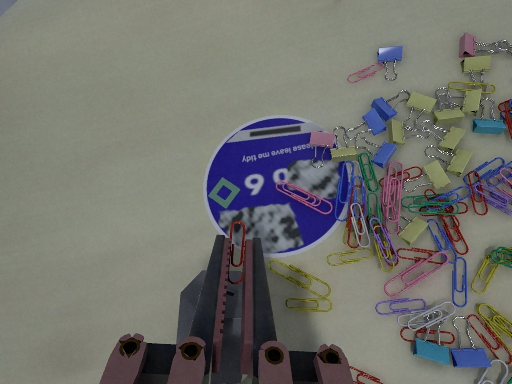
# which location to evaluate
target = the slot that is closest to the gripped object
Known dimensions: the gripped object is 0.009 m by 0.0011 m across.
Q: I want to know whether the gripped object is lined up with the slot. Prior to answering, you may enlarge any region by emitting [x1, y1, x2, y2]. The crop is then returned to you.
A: [160, 210, 300, 350]
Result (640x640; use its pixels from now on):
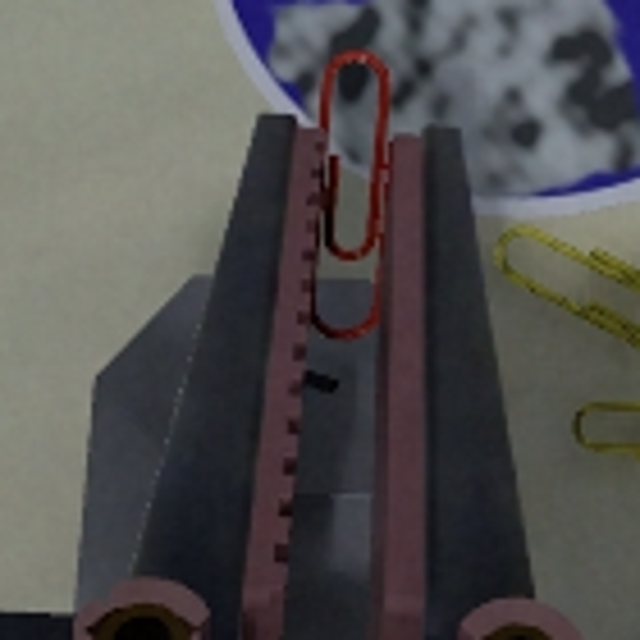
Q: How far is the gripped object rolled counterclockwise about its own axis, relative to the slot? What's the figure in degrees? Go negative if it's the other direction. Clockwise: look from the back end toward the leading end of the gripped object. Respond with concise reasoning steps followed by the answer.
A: Across its leading end, its midline runs from (312, 338) to (370, 341)
Matched to the slot, that would run from (314, 333) to (368, 346)
So it's rolled about 22° counterclockwise
Answer: 22
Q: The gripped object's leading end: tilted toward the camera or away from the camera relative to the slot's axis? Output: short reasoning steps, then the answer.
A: Leading end at (341, 339)
30 mm back along its center line: (363, 82)
If it were straight, that would be at (377, 101)
The difference has a component of 20.6 px away from the camera
At about 4.17 px/mm, that's 20.6 / 4.17 = 4.9 mm
Its back end leans asin(4.9 / 30) = 9° that way, so its leading end points toward the camera
Answer: toward
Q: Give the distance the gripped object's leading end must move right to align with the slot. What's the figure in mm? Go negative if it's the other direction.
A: -4.6
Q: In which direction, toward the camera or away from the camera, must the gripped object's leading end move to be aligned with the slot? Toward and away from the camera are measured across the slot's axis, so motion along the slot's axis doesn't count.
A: away
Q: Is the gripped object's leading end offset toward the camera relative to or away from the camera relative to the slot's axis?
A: toward
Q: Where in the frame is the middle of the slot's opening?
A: (297, 373)
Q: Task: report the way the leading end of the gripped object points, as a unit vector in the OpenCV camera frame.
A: [-0.09, 0.98, 0.17]
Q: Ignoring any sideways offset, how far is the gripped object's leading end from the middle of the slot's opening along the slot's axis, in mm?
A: 14.0 mm
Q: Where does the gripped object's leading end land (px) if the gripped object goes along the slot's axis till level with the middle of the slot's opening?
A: (325, 441)
